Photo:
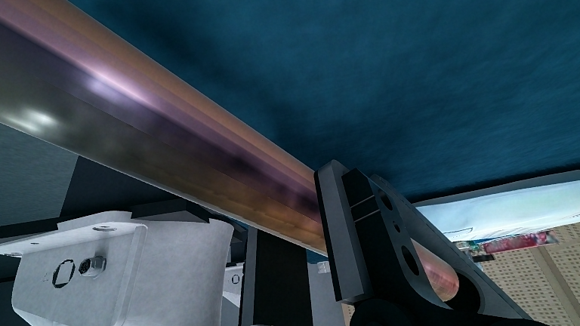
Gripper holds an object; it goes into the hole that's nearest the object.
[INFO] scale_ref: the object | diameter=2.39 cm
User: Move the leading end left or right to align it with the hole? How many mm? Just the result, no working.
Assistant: right, 5.7 mm
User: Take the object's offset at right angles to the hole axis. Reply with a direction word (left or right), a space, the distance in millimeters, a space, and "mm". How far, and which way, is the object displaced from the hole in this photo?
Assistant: left 5.7 mm
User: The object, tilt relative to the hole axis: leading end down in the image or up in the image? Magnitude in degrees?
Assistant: down, 14°
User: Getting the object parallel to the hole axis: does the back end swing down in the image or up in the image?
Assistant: down
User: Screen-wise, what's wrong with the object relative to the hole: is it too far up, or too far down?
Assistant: It's too far up on the screen.
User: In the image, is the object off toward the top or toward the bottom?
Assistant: Top
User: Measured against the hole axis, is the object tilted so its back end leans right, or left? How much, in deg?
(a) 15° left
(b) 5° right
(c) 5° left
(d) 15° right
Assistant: c
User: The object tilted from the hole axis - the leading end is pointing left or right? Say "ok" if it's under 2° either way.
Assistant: right
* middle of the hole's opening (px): (453, 293)
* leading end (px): (437, 280)
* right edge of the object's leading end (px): (459, 280)
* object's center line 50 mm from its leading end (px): (400, 259)
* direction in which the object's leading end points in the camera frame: [0.70, 0.47, 0.54]
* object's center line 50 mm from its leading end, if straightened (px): (413, 287)
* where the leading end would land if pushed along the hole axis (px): (439, 279)
